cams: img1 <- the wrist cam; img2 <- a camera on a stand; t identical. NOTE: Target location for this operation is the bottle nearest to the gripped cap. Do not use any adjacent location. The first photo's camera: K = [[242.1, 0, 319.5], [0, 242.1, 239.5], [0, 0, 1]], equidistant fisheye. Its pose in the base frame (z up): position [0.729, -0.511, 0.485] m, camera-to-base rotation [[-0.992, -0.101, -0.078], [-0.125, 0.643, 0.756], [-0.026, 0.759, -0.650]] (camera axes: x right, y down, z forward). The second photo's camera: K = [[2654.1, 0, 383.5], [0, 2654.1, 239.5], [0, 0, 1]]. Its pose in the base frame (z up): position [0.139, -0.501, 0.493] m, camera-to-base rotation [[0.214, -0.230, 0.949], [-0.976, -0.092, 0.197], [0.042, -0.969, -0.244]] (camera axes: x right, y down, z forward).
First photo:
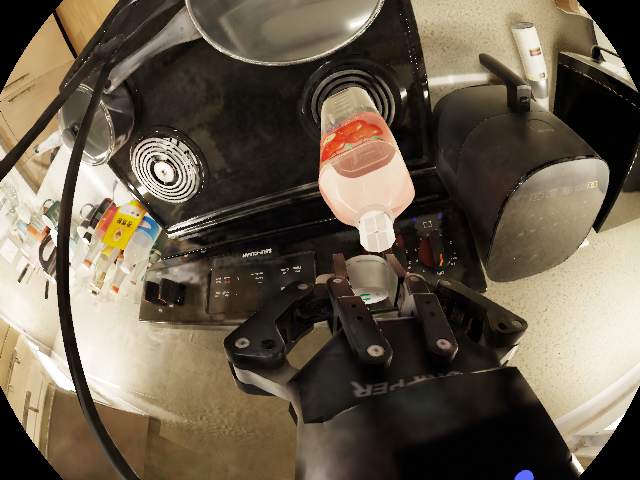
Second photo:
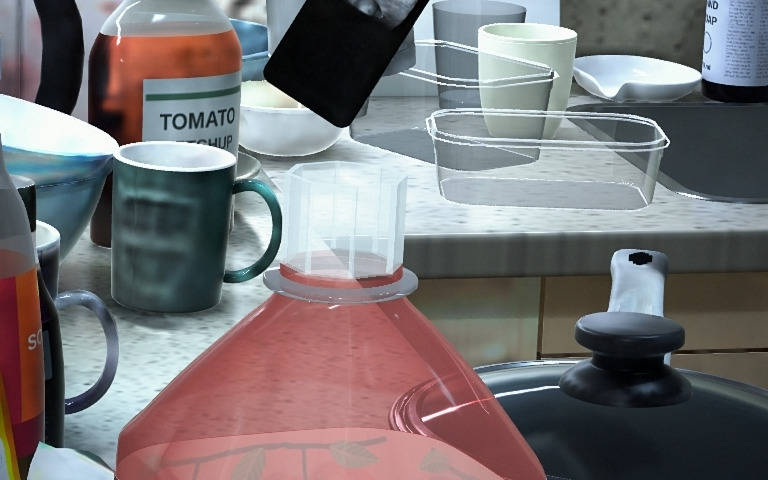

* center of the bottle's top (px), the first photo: (378, 241)
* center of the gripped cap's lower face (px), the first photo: (364, 266)
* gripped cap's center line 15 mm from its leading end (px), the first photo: (366, 285)
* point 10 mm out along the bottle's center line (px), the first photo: (379, 252)
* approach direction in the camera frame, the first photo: [0.03, -0.76, 0.65]
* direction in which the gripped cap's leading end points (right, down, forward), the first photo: [0.00, -0.82, 0.58]
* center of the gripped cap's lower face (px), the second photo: (343, 68)
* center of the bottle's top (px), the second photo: (346, 173)
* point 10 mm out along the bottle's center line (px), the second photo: (348, 126)
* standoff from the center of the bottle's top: 20 mm
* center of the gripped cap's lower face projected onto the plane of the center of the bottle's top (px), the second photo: (339, 160)
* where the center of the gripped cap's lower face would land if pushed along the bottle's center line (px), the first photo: (361, 243)
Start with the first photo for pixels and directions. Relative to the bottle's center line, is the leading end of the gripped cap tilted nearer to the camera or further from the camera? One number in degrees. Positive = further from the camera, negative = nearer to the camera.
-5.7
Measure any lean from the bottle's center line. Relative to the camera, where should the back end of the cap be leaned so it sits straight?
Toward the camera
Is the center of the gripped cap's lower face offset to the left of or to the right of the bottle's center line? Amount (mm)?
12 mm left
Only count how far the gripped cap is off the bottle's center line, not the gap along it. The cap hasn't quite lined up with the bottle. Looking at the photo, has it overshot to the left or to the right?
It has overshot to the left.
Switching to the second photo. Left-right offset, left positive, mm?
2 mm
